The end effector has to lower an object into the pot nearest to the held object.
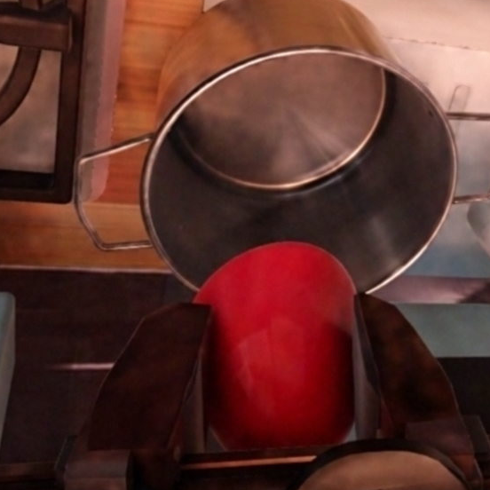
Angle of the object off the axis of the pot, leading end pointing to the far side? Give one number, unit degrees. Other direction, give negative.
-0.7

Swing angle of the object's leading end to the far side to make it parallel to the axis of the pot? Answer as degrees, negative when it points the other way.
0.7

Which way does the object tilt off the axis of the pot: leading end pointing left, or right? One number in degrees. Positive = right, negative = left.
0.6

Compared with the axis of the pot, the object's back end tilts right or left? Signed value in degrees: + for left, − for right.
0.6

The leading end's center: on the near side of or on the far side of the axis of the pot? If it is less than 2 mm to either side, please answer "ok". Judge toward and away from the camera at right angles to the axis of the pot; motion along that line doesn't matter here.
Far side

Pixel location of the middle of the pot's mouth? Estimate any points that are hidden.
(306, 194)

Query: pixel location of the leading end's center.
(271, 302)

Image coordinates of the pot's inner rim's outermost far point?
(326, 304)

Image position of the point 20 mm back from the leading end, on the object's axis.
(280, 366)

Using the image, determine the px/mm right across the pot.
3.4

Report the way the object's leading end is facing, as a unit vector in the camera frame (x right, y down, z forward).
[-0.20, -0.48, 0.85]

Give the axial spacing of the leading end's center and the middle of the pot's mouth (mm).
34.4

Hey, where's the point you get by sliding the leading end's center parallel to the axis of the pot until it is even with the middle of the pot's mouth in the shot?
(258, 218)
